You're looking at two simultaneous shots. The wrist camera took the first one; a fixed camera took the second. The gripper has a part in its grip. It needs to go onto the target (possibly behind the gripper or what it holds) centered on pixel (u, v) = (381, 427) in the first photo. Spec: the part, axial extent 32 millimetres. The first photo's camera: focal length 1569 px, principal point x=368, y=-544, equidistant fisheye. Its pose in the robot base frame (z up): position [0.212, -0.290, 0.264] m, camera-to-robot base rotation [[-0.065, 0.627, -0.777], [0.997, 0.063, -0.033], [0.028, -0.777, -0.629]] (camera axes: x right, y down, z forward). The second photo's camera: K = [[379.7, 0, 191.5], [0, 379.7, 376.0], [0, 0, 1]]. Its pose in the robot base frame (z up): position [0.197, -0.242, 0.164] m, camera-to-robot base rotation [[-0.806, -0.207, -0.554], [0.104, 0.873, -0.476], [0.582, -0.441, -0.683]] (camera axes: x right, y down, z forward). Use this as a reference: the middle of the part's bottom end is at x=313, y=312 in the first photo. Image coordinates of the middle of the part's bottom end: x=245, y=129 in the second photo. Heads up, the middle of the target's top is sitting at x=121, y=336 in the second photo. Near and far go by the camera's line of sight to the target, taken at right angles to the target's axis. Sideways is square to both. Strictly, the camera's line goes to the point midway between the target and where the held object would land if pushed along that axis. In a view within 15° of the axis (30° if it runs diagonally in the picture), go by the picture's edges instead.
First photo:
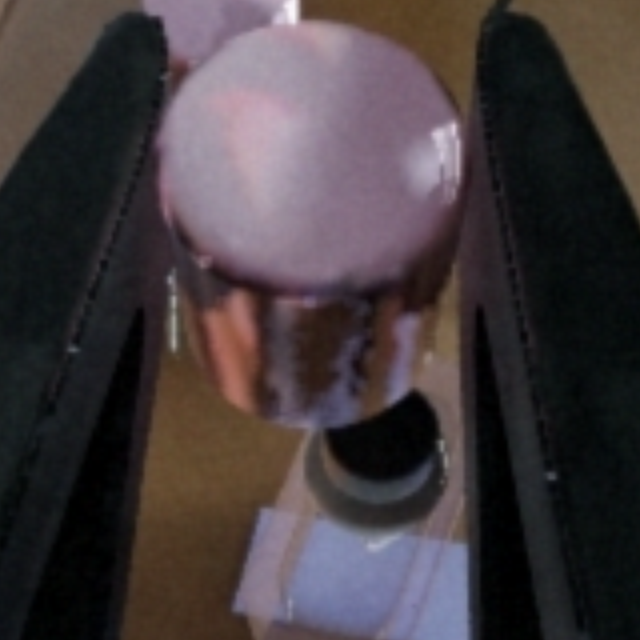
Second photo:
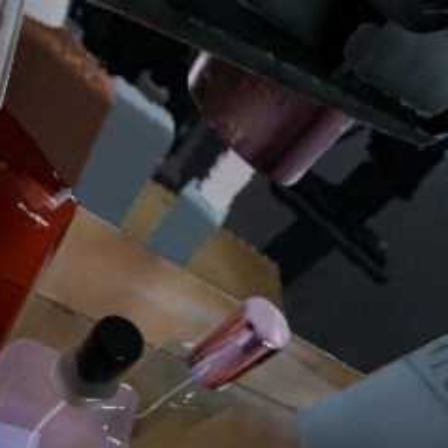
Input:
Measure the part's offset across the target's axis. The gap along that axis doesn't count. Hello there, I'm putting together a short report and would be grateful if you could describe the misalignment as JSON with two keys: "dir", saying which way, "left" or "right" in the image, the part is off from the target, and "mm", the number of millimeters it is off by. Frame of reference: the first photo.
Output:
{"dir": "left", "mm": 6}
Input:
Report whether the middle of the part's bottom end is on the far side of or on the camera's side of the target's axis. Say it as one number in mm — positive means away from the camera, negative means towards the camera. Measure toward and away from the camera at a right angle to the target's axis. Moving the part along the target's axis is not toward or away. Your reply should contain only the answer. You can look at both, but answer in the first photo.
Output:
-3
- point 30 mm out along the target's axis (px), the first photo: x=395, y=334
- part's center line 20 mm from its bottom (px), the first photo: x=312, y=213
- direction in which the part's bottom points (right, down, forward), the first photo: [-0.03, 0.77, 0.63]
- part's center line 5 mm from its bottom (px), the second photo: x=273, y=93
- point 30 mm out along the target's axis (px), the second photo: x=213, y=233
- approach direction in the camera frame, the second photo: [-0.58, 0.44, 0.68]
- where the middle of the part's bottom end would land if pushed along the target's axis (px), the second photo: x=109, y=307
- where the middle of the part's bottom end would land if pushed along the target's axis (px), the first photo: x=313, y=448
